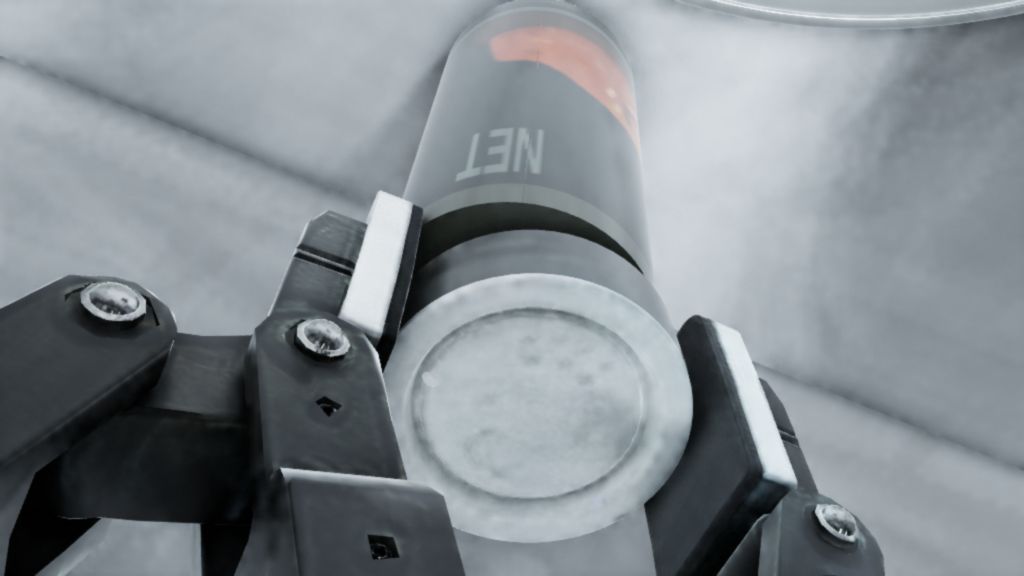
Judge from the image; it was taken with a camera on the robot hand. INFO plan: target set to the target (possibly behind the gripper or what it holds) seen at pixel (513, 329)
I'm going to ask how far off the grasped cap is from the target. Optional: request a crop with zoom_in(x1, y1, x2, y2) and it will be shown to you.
zoom_in(240, 26, 790, 576)
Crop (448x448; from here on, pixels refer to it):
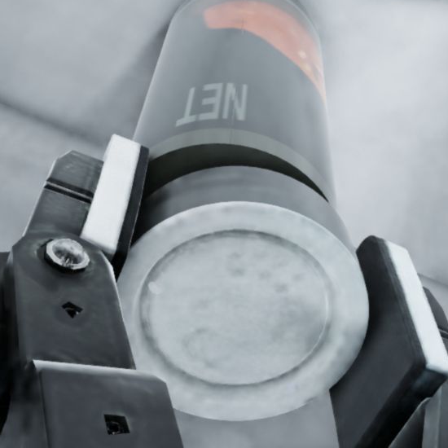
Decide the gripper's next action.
Tilt the grasped cap's rear end 5 degrees left and 5 degrees to the far side, pivoting on its leading end. Move the grasped cap 3 mm left and 1 mm to the near side. Then slide it straight on.
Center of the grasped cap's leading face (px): (234, 275)
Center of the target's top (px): (222, 247)
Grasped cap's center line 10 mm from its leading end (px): (236, 310)
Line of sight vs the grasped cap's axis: 33 degrees
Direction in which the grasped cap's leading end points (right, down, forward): [-0.01, -0.48, 0.88]
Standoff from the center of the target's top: 6 mm
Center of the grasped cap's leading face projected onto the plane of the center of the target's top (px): (236, 255)
